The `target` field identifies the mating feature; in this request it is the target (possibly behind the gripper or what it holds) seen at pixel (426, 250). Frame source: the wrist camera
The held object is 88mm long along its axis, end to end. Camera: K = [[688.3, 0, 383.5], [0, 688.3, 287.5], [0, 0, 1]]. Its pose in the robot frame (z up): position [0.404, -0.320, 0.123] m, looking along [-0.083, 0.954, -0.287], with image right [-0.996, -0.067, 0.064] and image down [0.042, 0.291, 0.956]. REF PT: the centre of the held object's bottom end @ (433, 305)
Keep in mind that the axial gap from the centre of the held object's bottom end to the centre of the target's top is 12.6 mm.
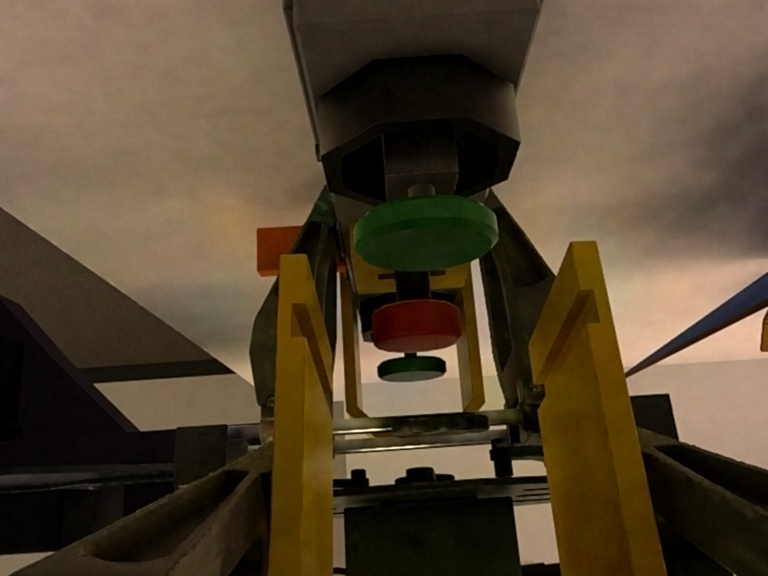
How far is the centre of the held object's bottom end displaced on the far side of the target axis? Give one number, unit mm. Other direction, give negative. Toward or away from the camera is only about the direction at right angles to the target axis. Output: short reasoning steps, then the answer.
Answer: Leading end at (433, 305), target at (426, 250)
Gap along the axis ≈ 12.6 mm
Pushed straight on, it lands at (428, 251)
Its miss has a component of 0.6 px farther from the camera
Scale that way ≈ 1.5 px/mm
Offset = 0.6 / 1.5 = 0.4 mm
Answer: +0.4
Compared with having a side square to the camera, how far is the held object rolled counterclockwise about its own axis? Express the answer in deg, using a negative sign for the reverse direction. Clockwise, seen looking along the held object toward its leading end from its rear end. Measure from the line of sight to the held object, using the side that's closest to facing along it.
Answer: -4
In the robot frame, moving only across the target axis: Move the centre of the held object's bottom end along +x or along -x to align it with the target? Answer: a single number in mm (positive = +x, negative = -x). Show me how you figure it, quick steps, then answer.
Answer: Move right ≈ -0.5 mm, along [-0.99, -0.16, 0.00]
Move farther from the camera ≈ -0.4 mm, along [-0.16, 0.99, 0.00]
x: -0.5 × -0.99 + -0.4 × -0.16 = 0.6 mm
Answer: +0.6
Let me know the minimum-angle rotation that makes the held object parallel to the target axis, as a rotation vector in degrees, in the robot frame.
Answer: [-11, -2, 0]
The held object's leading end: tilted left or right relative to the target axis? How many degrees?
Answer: Right, 1°
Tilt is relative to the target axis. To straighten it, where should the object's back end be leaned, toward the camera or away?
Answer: It should be leaned away from the camera.
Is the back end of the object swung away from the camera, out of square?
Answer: No
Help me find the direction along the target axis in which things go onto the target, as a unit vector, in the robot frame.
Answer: [0.00, 0.00, -1.00]
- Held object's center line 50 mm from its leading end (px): (452, 549)
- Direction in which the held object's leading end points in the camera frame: [-0.04, -0.89, 0.46]
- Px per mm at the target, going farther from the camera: 1.5
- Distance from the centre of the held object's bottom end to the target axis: 0.6 mm
